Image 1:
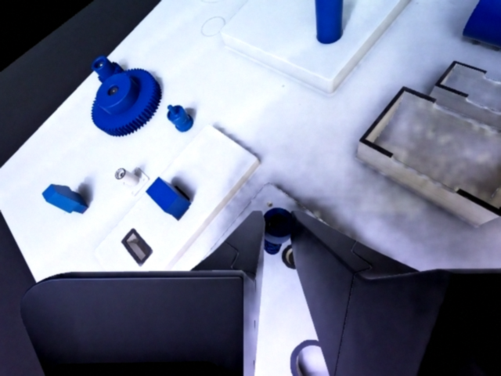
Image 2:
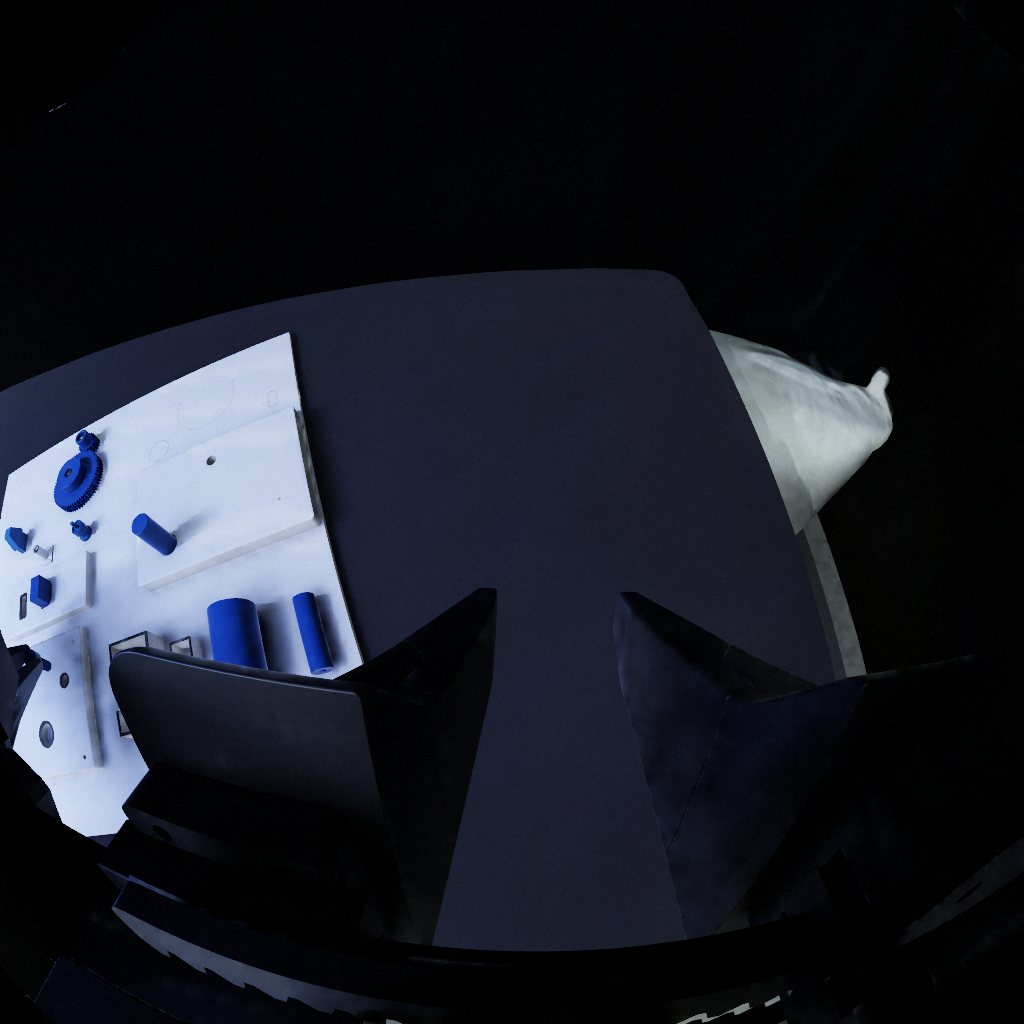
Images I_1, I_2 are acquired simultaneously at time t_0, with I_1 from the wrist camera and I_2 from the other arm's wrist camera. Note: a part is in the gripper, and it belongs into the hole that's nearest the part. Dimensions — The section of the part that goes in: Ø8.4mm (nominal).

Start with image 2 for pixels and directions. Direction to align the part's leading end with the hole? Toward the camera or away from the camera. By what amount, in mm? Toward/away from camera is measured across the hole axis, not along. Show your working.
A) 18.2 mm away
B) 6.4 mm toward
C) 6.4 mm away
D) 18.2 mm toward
Leading end at [47, 666], hole at [64, 680]
Gap along the axis ≈ 15.3 mm
Pushed straight in, it lands at [61, 670]
Its miss has a component of 4.7 px away from the camera
Scale that way ≈ 0.74 px/mm
Offset = 4.7 / 0.74 = 6.4 mm
So: B

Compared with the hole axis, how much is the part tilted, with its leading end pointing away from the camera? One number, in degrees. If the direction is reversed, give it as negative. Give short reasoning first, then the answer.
If it were straight, the part would be seen about 53° from end-on
It's seen about 33° from end-on
Its rear end leans 53 - 33 = 20° toward the camera, so its leading end points away from the camera
So: 20
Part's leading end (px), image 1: [271, 246]
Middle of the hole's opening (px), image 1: [294, 256]
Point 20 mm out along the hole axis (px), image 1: [288, 251]
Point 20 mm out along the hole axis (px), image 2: [46, 674]
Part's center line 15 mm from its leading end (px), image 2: [38, 662]
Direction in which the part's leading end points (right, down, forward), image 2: [-0.35, 0.46, 0.82]
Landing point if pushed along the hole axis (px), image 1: [277, 250]

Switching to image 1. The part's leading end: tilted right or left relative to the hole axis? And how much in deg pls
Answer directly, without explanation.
17 degrees left

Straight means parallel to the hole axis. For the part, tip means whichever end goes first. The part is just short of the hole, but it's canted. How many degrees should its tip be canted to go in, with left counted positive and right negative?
-17°
